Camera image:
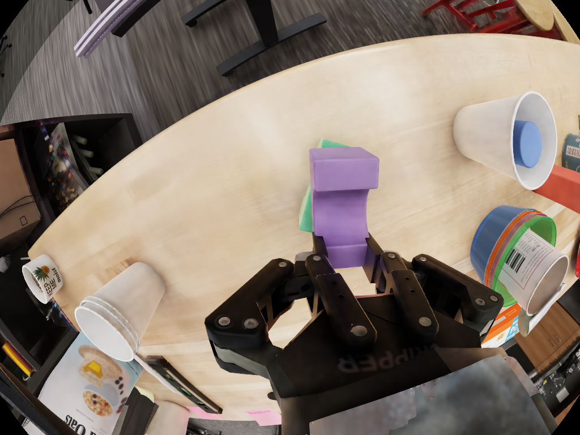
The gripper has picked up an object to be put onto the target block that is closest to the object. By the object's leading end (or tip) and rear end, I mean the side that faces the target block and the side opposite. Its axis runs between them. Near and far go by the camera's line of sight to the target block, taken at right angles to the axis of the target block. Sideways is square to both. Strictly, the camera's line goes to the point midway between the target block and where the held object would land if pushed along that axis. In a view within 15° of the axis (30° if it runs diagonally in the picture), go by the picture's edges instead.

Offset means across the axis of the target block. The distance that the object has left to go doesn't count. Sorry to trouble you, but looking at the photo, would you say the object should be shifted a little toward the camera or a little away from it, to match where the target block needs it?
toward

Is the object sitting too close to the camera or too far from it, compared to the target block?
Too far

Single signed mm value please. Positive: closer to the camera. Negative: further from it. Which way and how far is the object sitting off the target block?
-2.1

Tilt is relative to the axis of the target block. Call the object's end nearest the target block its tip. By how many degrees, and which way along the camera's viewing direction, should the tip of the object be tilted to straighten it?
5° away from the camera

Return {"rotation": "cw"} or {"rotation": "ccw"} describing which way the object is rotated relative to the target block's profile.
{"rotation": "ccw"}

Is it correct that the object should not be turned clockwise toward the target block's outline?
No

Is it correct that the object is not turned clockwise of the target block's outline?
Yes
